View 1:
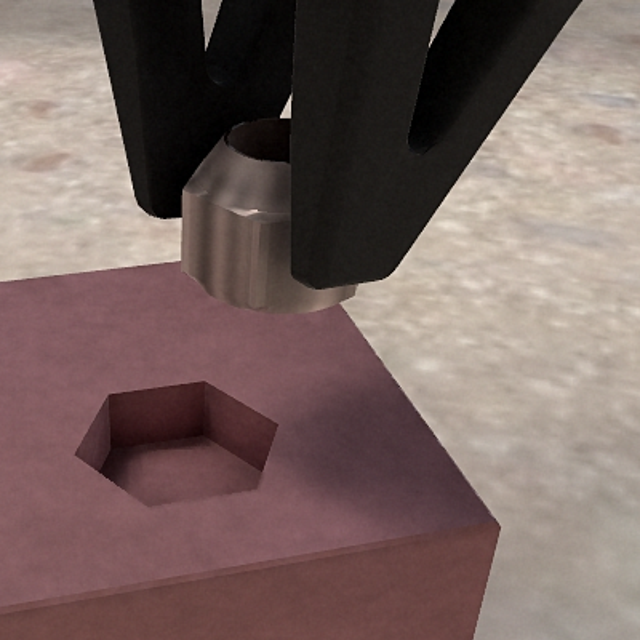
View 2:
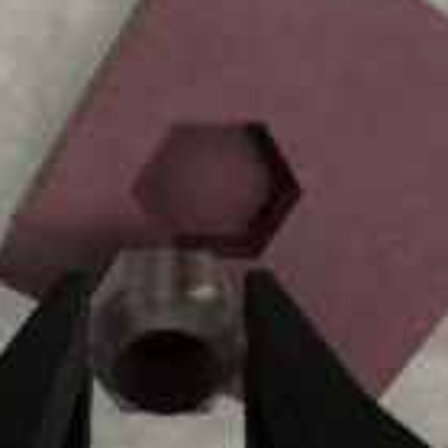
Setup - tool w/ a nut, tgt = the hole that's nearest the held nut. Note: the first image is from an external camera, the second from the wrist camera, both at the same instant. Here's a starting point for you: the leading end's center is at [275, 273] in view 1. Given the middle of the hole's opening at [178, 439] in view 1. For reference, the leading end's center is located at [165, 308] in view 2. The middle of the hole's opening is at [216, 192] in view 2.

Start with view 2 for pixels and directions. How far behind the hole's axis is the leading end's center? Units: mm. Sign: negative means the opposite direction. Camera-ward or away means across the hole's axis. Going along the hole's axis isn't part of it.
7.0
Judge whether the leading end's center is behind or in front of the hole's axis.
Behind
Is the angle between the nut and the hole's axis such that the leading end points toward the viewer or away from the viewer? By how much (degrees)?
1° toward
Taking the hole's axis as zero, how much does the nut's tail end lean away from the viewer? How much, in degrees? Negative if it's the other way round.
1
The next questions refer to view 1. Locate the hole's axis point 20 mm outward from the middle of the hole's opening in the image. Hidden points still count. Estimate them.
[178, 301]
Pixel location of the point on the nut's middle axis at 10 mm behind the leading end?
[282, 189]
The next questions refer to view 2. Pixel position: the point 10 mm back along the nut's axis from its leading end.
[165, 348]
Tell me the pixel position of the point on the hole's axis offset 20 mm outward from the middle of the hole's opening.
[224, 246]
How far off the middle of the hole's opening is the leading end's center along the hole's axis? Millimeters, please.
23.8 mm
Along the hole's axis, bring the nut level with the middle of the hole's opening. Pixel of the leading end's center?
[166, 235]
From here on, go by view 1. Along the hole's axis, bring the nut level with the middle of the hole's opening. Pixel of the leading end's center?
[264, 441]
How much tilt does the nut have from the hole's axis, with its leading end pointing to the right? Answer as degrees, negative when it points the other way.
-1
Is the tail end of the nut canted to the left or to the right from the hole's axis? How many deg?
1° right
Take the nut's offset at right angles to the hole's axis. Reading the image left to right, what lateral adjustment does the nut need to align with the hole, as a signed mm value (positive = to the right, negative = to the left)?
-10.9 mm
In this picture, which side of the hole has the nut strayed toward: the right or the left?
It has strayed toward the right.
